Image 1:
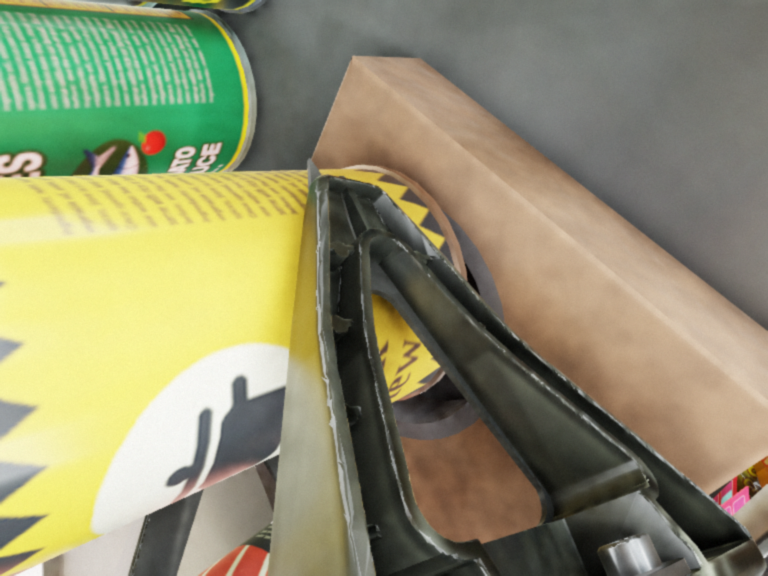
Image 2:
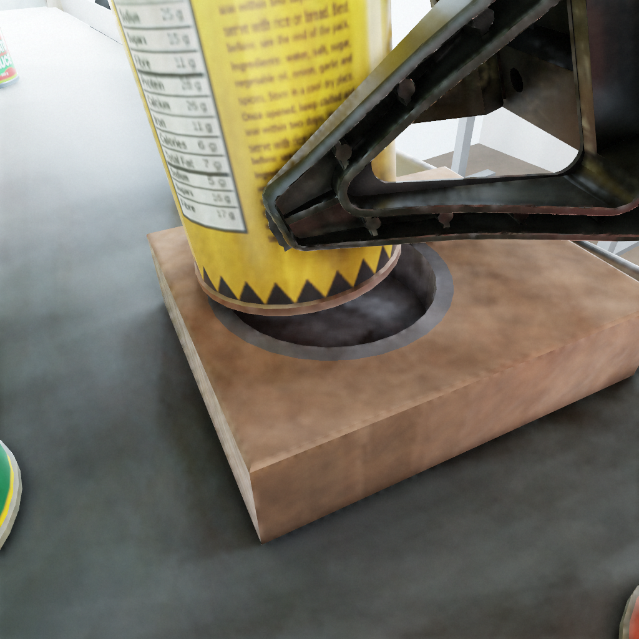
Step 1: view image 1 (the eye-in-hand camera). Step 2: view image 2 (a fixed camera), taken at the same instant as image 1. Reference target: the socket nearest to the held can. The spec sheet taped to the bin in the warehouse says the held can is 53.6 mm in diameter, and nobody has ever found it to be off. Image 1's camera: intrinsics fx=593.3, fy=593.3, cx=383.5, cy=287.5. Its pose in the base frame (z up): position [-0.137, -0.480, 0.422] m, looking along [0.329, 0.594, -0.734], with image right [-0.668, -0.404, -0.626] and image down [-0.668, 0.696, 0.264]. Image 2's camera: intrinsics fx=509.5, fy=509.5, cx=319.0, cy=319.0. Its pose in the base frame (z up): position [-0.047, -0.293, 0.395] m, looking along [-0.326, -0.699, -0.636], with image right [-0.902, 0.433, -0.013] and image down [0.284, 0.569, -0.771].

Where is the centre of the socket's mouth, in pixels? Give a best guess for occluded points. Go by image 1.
(386, 317)

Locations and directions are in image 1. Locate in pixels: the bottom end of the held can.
(372, 284)

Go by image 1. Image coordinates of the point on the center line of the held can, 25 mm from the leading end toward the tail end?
(286, 304)

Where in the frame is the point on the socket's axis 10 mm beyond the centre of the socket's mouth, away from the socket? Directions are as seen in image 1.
(359, 330)

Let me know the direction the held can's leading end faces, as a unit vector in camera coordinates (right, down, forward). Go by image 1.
[0.67, -0.16, 0.72]

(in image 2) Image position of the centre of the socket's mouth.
(329, 275)

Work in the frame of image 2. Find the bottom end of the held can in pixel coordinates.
(298, 252)

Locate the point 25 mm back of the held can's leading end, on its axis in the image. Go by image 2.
(282, 160)

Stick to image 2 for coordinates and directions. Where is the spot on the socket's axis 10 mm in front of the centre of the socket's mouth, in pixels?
(329, 242)

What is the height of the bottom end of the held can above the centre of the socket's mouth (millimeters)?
4.5

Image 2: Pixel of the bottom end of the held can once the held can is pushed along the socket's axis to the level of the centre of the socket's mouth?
(298, 266)

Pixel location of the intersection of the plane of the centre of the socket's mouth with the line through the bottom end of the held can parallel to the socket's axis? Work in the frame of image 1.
(384, 279)

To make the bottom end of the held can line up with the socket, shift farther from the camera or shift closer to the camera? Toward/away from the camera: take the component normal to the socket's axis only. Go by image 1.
farther

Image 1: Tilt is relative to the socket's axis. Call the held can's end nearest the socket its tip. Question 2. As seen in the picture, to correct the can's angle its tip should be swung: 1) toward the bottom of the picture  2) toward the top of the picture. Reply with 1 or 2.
2

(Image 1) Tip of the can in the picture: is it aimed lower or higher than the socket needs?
lower

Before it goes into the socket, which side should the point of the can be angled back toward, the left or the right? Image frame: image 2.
It should be angled back toward the left.

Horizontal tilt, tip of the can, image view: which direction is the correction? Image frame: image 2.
Left
